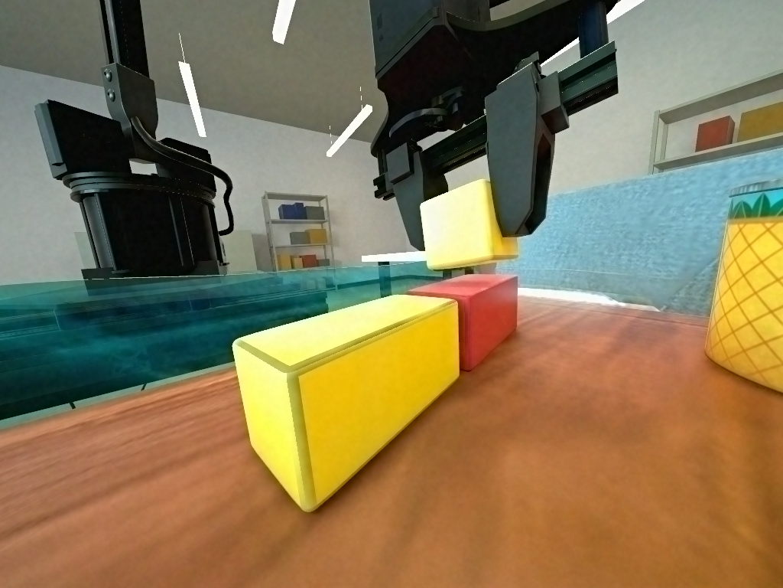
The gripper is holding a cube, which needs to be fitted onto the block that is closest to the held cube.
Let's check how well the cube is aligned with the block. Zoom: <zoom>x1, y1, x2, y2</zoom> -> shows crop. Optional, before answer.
<zoom>360, 130, 580, 350</zoom>
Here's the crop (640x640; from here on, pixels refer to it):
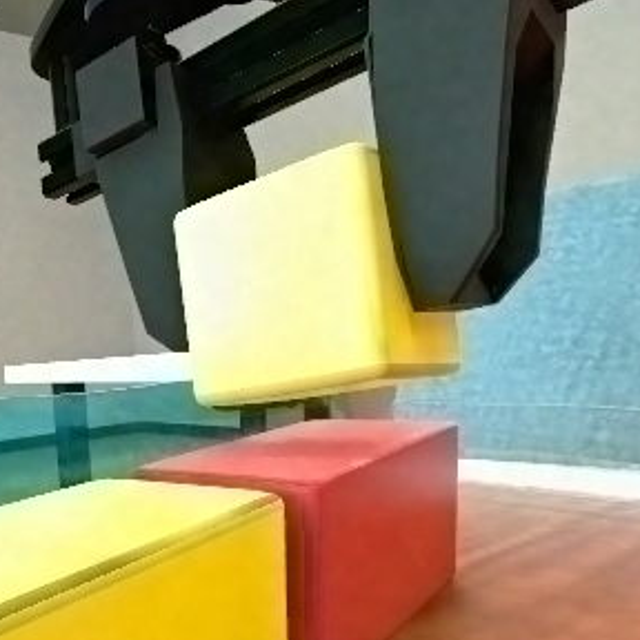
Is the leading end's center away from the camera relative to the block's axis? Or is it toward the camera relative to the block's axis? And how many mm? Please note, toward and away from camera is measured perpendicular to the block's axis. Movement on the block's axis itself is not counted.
Hard to tell from this view: somewhere between 11.0 mm toward and 0.0 mm. A closer look or another angle would help.
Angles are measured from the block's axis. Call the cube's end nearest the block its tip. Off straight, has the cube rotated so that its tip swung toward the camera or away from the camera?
Toward the camera
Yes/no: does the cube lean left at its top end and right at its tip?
yes
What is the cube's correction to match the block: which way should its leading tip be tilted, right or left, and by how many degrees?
Left, 5 degrees
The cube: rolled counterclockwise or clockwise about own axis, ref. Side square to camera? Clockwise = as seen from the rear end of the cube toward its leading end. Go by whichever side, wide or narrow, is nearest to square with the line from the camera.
clockwise
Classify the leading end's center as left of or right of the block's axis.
right
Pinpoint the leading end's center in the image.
[328, 391]
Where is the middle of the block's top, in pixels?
[312, 441]
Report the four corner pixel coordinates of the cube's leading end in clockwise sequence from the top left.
[190, 408], [387, 378], [466, 374], [288, 400]
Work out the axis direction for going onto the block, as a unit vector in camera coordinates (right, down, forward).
[0.07, 0.98, 0.17]
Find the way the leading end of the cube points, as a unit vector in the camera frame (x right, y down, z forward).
[0.12, 0.99, 0.04]
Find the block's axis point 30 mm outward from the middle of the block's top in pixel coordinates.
[309, 250]
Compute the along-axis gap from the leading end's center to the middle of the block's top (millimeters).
8.5 mm
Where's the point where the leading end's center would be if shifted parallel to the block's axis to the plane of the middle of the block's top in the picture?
[328, 447]
